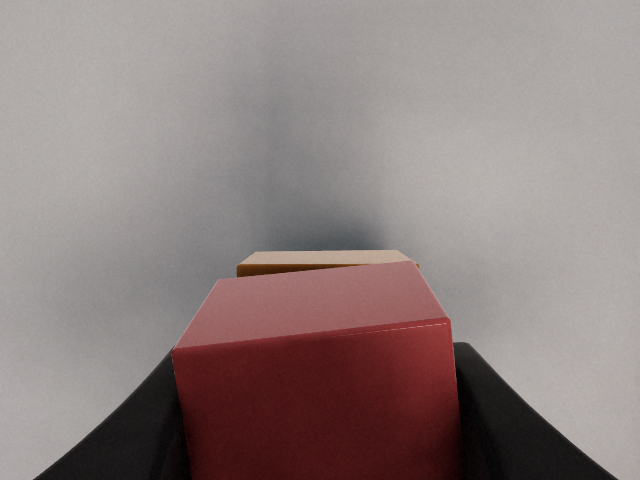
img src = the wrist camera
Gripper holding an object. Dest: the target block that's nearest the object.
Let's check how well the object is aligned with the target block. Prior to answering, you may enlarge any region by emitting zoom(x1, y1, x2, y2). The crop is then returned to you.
zoom(160, 110, 530, 480)
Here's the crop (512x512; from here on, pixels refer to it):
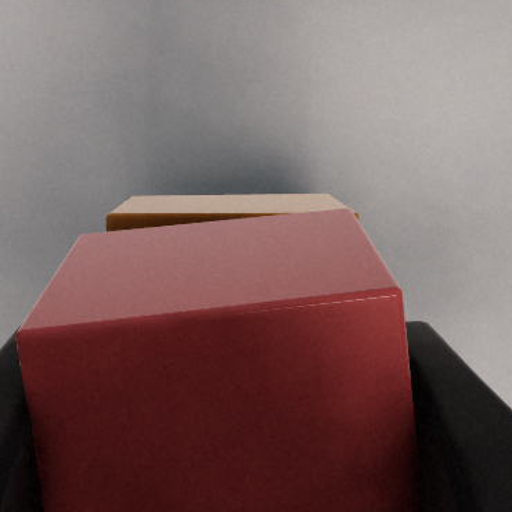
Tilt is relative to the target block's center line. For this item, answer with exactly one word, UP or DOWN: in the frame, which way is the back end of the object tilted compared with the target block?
DOWN
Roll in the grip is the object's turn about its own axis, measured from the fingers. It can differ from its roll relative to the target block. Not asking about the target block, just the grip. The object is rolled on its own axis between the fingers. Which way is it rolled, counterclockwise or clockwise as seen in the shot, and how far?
Counterclockwise, 8°
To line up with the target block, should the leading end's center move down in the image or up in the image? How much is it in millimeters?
0 mm
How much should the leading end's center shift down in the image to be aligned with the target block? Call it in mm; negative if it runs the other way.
0
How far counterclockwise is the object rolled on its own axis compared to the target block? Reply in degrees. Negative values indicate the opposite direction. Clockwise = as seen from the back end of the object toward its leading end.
7
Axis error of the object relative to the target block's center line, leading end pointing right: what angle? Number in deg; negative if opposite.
0
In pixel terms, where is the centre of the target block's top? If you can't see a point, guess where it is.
(233, 339)
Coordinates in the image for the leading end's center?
(230, 349)
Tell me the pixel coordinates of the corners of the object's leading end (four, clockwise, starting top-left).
(77, 234), (351, 201), (376, 459), (116, 487)
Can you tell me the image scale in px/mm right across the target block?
6.3
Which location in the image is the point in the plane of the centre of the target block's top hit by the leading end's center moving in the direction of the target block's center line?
(230, 336)
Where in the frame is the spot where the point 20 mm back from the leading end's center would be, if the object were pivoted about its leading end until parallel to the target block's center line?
(232, 387)
